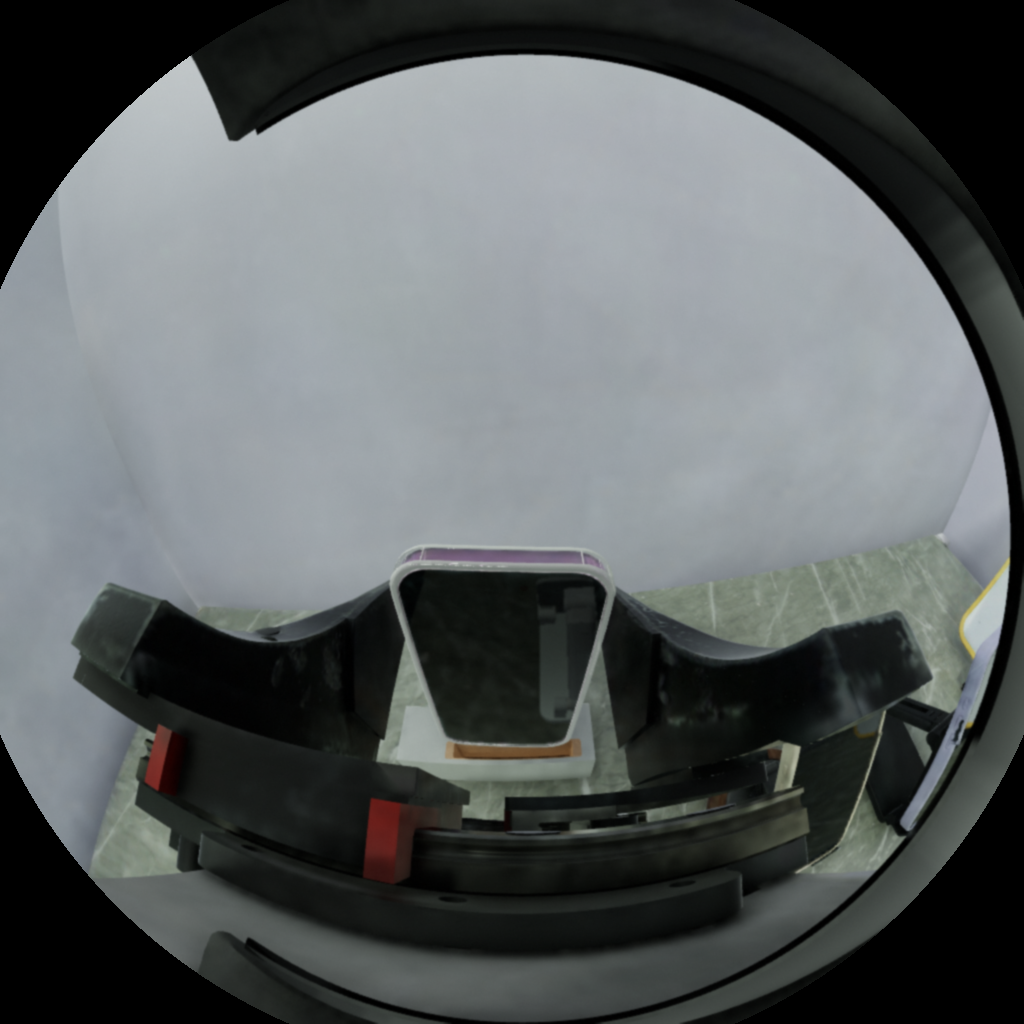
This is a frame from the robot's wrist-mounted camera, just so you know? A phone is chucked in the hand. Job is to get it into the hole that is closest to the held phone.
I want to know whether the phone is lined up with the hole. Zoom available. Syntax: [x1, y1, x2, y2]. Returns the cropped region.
[320, 490, 640, 810]
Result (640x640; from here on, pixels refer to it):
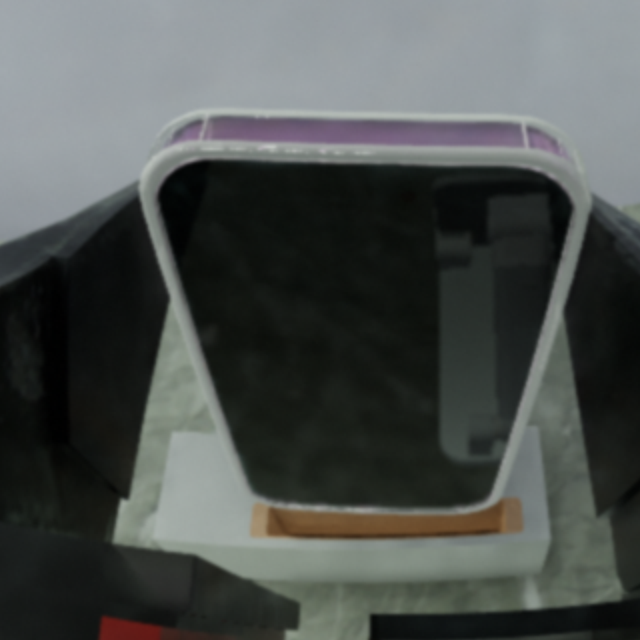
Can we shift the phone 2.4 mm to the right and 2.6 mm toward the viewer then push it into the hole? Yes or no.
No. Tilt the phone's back end 5° to the left, pivoting on its leading end. Then make that move, and guide it straight in.
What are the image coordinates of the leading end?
x=371, y=499
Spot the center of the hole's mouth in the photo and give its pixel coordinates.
x=385, y=521
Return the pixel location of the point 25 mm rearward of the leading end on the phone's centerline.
x=370, y=468
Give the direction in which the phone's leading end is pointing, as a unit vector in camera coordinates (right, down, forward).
[-0.01, 0.82, 0.57]
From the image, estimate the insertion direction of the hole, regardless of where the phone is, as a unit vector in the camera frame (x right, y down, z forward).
[0.09, 0.82, 0.57]
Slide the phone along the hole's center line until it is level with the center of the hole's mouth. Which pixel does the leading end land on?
x=376, y=516
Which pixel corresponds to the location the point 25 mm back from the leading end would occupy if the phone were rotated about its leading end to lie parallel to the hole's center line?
x=362, y=468
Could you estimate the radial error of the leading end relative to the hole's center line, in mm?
3.5 mm
